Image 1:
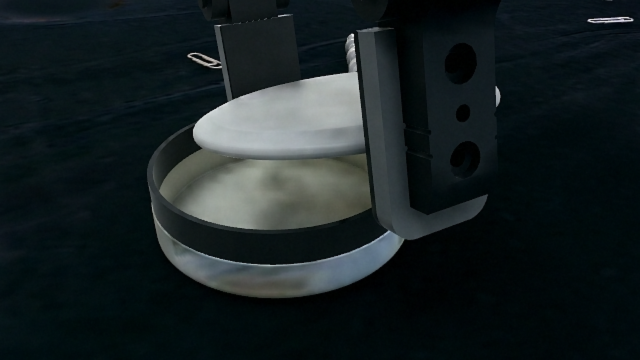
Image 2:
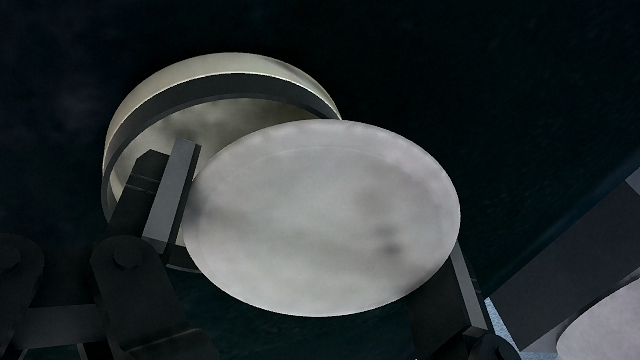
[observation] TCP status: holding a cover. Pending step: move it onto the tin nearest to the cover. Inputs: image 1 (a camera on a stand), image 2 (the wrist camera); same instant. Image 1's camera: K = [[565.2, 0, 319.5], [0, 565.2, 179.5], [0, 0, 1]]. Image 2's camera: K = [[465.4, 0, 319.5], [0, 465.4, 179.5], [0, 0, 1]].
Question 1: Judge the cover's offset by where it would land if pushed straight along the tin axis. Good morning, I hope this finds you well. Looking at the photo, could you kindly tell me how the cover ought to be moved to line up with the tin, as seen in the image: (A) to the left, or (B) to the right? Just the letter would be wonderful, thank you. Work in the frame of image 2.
A
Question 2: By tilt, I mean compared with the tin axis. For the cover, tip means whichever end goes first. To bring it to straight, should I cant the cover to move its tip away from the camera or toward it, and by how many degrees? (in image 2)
Tip toward the camera, 6°
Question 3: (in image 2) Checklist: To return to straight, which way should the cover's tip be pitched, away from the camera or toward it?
The tip should be pitched 6° toward the camera.
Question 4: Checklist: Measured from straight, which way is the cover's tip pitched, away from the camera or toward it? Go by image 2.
The tip is pitched 6° away from the camera.
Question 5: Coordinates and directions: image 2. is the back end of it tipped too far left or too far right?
left
